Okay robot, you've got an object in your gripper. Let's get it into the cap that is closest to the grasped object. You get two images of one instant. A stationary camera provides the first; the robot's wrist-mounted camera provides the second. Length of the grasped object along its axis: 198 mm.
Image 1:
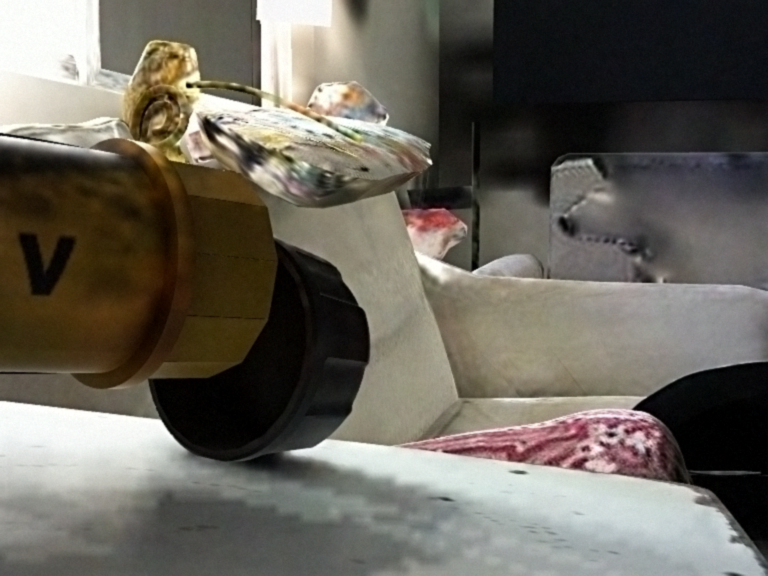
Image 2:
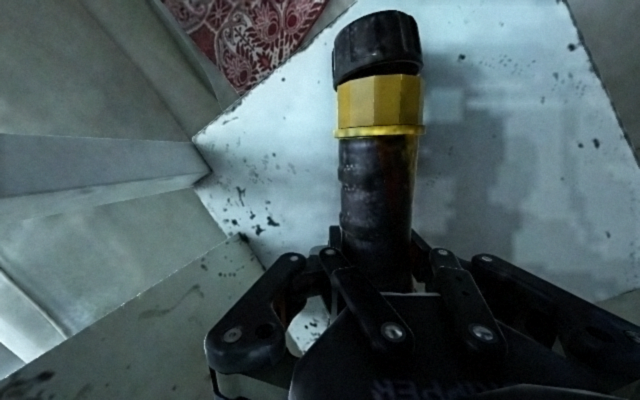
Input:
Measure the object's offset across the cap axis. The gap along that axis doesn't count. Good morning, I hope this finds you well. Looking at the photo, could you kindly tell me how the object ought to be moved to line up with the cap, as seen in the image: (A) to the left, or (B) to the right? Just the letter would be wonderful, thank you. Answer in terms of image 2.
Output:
A

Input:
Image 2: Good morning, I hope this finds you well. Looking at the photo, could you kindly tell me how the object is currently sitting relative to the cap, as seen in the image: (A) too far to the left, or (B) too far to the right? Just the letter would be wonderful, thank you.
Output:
B

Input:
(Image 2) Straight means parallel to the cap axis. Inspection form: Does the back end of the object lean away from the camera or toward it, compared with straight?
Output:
The back end leans 4.7° away from the camera.

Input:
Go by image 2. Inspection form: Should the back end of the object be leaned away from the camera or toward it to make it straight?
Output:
The back end should be leaned 4.7° toward the camera.

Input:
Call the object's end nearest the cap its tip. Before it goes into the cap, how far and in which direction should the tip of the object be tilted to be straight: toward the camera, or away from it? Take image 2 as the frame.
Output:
4.7° away from the camera

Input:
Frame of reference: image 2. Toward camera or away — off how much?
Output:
15 mm toward the camera.

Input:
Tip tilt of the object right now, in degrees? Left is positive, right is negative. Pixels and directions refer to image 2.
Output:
-7.6°
